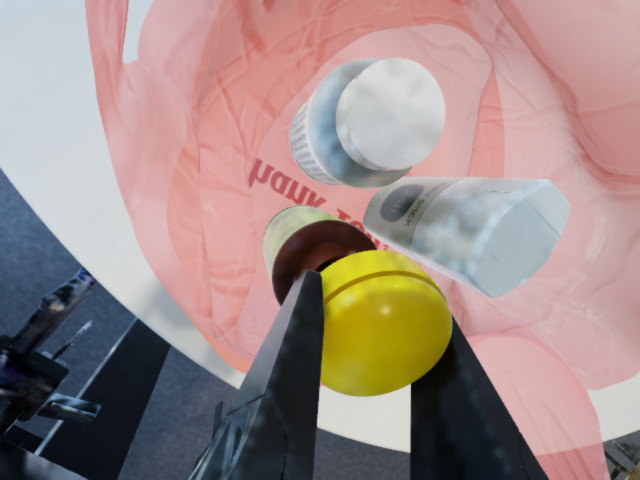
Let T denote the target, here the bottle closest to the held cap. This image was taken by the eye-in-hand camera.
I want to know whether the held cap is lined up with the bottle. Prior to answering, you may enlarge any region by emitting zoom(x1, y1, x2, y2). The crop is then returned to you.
zoom(260, 190, 500, 430)
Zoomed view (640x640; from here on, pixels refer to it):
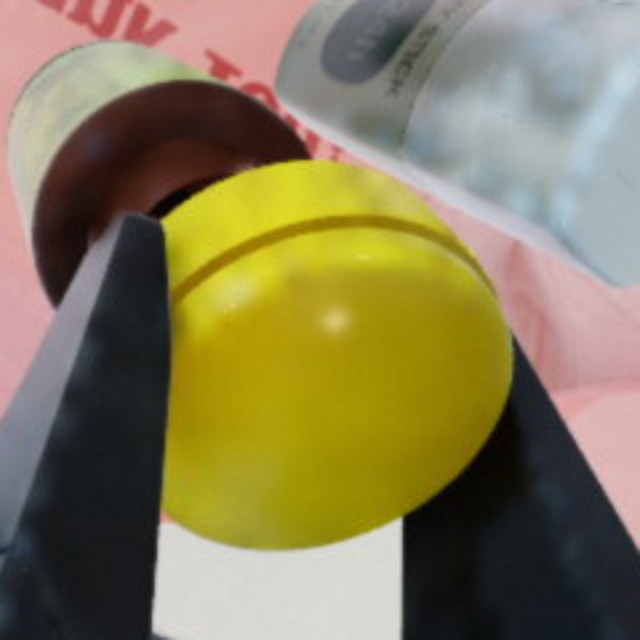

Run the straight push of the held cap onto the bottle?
No. Tilt the held cap's back end 17.1 degrees up in the image, pivoting on its leading end. Shift the held cap 1.5 mm right and 5.4 mm down in the image. Then guide it straight on.
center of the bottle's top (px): (227, 283)
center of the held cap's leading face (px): (282, 318)
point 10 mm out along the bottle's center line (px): (249, 310)
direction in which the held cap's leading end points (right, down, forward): [-0.19, -0.46, 0.87]
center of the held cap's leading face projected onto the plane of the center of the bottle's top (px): (217, 246)
